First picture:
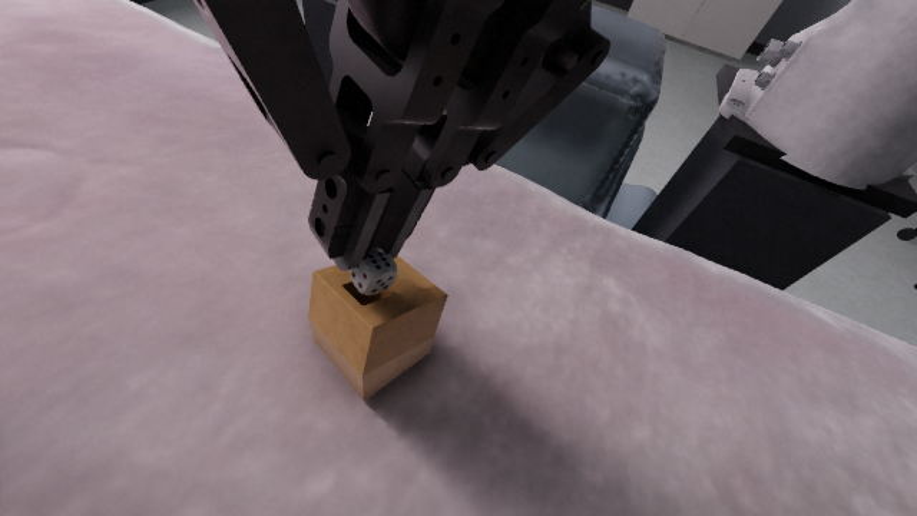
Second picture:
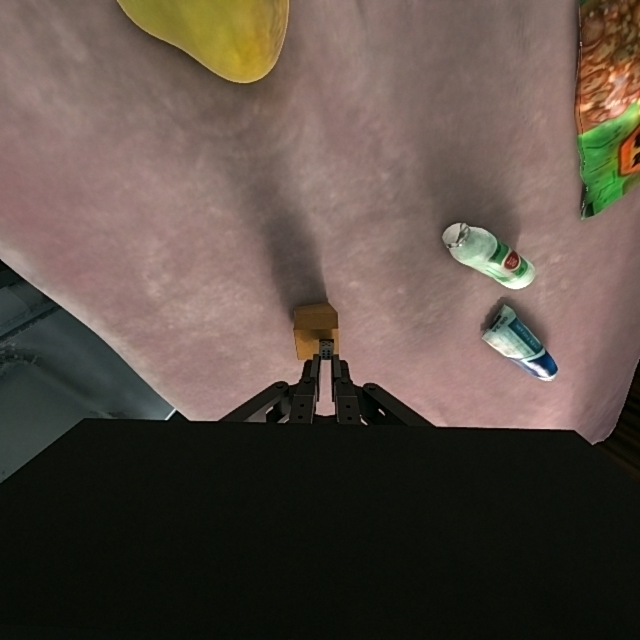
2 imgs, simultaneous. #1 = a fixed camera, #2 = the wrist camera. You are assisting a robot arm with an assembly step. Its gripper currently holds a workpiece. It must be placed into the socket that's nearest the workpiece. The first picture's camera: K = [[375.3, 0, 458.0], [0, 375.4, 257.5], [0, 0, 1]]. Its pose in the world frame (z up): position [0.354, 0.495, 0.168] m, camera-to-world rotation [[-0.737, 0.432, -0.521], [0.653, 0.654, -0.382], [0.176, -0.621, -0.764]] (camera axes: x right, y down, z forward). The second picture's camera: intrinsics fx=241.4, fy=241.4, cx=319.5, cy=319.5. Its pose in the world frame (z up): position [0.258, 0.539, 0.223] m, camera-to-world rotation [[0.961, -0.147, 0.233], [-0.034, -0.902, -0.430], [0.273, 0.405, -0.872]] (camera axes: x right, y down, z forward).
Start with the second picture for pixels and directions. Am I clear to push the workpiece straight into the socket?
Not yet. Tilt the workpiece's back end 15° away from the viewer, pivoting on its leading end. Roll it 3° anticlockwise, as seen from its back end. Then push it straight in.

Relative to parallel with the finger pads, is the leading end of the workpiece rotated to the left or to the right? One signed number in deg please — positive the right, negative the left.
0
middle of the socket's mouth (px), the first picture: (367, 290)
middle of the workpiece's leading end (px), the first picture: (368, 282)
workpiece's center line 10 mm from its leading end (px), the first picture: (376, 264)
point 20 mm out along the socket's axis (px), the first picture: (375, 245)
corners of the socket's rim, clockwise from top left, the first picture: (341, 285), (370, 275), (392, 294), (363, 306)
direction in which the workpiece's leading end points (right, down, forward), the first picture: [-0.45, 0.66, 0.60]
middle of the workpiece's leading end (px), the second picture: (326, 347)
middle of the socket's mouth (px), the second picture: (326, 344)
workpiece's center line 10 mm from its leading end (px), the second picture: (326, 352)
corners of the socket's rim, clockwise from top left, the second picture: (318, 338), (333, 338), (334, 350), (319, 350)
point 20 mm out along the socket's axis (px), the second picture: (326, 360)
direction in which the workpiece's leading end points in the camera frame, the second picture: [0.04, -0.35, 0.94]
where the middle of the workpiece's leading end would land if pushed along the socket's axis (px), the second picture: (326, 344)
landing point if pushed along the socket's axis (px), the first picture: (366, 289)
